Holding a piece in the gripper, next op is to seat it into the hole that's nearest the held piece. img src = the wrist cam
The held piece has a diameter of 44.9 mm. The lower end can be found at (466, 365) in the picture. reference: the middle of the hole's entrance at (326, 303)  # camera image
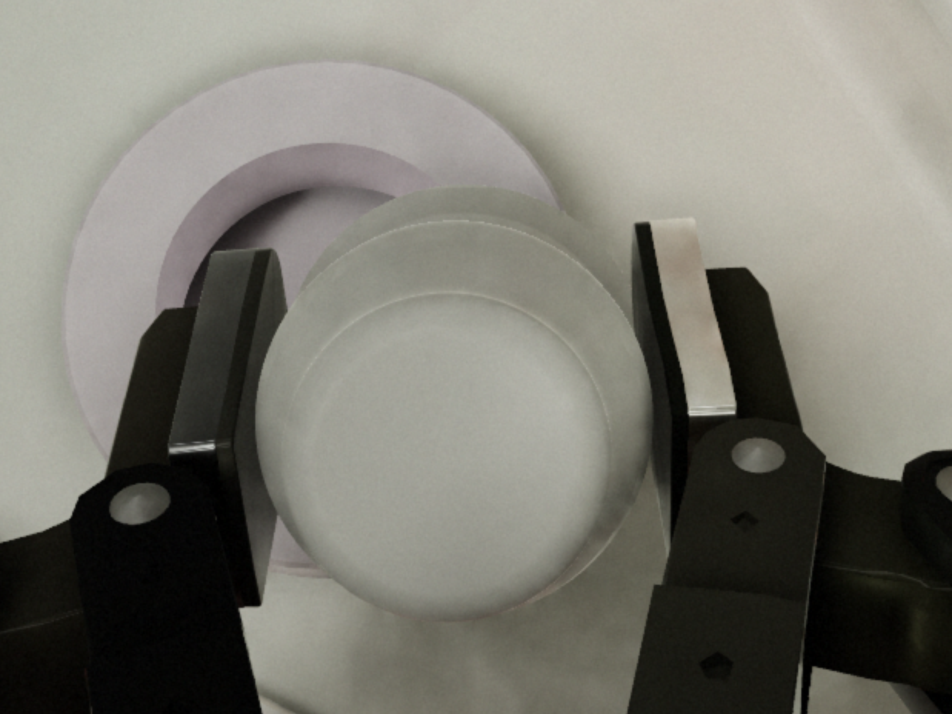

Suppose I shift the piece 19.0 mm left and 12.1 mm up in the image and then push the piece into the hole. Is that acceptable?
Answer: Not yet. Swing the piece's top 16° up in the image, pivoting on its lower end. Then make that move, and push it straight in.
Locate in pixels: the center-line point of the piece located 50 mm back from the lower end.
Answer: (453, 428)
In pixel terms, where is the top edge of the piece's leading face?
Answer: (468, 184)
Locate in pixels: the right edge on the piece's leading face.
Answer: (647, 369)
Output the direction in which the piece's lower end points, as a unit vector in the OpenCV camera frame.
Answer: [-0.04, -0.03, 1.00]
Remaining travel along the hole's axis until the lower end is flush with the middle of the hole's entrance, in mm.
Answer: Can't tell exactly when looking along the axis: probably 15 to 40 mm. A look from the side would help.
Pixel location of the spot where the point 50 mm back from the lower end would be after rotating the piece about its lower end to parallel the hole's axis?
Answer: (474, 277)
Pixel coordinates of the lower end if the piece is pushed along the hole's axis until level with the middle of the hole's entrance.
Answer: (463, 392)
